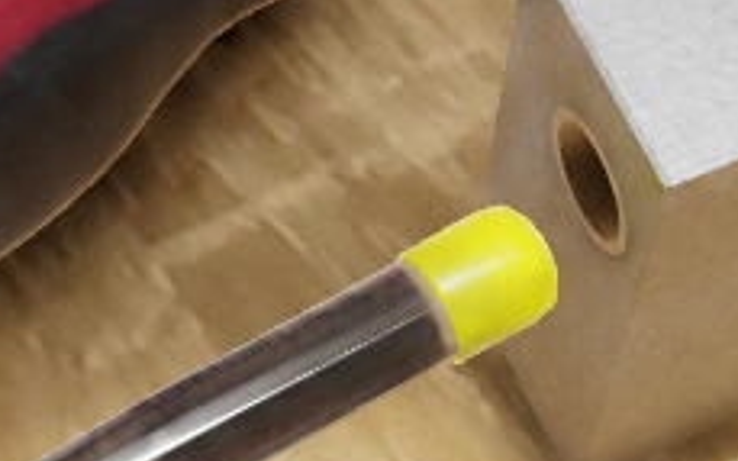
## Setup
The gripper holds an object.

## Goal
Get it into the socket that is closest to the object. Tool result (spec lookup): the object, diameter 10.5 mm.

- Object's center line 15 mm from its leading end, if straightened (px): [371, 318]
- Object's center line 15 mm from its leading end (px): [382, 334]
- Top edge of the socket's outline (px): [563, 119]
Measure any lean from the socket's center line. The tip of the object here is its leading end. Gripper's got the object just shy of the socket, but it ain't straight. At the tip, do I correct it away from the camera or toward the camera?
Toward
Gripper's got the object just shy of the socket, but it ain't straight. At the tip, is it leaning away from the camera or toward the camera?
Away
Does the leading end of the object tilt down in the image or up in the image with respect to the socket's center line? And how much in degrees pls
Up, 6°
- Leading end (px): [533, 251]
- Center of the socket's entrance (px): [588, 181]
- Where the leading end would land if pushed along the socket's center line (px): [620, 215]
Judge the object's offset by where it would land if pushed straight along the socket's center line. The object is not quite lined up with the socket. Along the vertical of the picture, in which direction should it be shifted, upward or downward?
Upward
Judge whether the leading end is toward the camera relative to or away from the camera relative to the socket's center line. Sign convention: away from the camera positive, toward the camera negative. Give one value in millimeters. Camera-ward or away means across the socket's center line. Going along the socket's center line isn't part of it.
-4.8
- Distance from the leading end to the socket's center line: 6.1 mm
